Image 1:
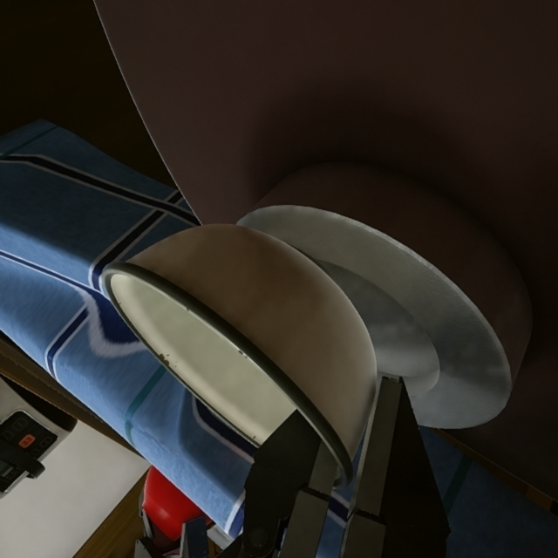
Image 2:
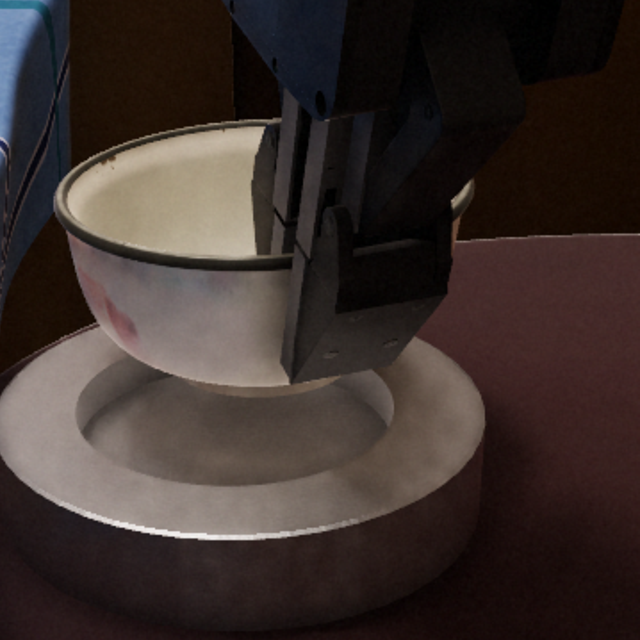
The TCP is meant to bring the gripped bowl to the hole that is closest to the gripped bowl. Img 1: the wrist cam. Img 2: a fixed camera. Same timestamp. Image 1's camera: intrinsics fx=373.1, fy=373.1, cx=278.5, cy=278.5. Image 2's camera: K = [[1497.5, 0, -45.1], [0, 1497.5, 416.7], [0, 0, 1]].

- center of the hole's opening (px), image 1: (341, 331)
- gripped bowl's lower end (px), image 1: (296, 289)
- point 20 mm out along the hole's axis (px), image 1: (316, 368)
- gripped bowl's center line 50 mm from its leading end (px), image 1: (215, 383)
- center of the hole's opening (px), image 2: (231, 403)
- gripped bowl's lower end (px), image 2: (260, 354)
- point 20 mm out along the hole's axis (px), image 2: (229, 335)
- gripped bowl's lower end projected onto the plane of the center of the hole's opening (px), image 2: (260, 358)
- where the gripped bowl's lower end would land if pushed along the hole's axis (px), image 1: (298, 287)
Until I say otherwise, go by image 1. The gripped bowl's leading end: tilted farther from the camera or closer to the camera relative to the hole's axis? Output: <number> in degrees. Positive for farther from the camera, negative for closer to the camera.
0
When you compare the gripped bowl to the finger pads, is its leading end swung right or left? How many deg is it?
right, 16 degrees
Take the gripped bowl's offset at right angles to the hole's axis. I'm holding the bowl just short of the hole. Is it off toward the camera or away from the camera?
It's off toward the camera.
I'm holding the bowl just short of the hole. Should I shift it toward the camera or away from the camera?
I should shift it away from the camera.
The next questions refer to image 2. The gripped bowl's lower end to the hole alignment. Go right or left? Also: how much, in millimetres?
left, 7.9 mm
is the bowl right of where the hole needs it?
yes
